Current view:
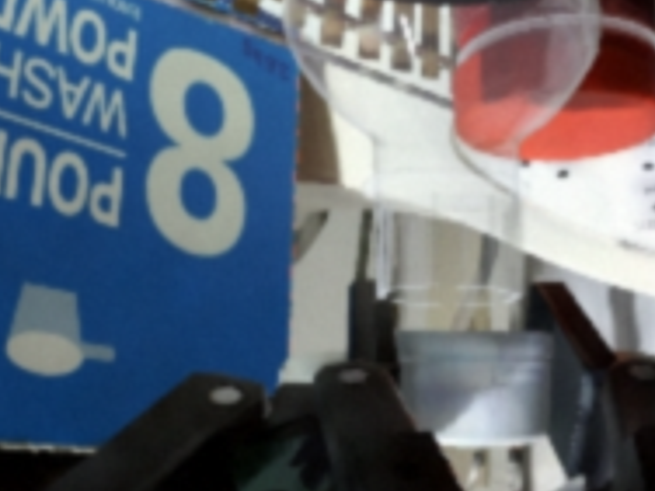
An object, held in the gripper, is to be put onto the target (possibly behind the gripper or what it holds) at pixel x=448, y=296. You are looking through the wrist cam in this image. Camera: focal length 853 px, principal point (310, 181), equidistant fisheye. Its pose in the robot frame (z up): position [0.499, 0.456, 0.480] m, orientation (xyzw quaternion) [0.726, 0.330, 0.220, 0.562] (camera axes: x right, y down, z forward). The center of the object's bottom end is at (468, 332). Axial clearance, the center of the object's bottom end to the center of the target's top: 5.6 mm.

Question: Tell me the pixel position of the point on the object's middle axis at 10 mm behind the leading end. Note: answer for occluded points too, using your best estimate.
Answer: (466, 387)
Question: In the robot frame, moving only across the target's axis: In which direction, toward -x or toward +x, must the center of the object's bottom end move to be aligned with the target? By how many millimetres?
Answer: 8.3 mm -x
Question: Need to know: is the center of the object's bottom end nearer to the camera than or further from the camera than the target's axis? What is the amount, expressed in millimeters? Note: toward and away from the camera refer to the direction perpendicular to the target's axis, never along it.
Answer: Can't tell exactly from this view: probably between 6.0 mm nearer and 12.0 mm further. A closer look or another angle would help.
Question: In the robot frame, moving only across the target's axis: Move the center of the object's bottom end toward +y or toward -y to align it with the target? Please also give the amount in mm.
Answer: 1.0 mm +y
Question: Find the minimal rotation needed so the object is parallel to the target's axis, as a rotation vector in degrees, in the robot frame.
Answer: [-2, -4, 0]
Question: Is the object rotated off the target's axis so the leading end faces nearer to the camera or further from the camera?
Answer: Nearer
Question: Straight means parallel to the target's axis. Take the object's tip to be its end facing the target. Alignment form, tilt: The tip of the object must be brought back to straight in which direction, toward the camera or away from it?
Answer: The tip must be brought back 4° away from the camera.
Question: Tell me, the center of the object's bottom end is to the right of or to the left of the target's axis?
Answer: Right
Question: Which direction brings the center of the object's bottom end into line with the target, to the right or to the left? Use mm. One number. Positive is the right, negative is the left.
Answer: -3.8
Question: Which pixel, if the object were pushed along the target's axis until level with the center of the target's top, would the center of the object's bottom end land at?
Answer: (468, 302)
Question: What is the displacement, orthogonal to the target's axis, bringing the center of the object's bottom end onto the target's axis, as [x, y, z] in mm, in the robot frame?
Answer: [-8.3, 1.0, 0.0]
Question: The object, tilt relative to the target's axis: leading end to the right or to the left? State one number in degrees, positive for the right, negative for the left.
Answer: 0
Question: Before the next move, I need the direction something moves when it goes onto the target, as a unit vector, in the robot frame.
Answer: [0.00, 0.00, -1.00]
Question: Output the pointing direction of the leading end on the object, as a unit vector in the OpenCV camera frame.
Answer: [0.04, -0.98, 0.20]
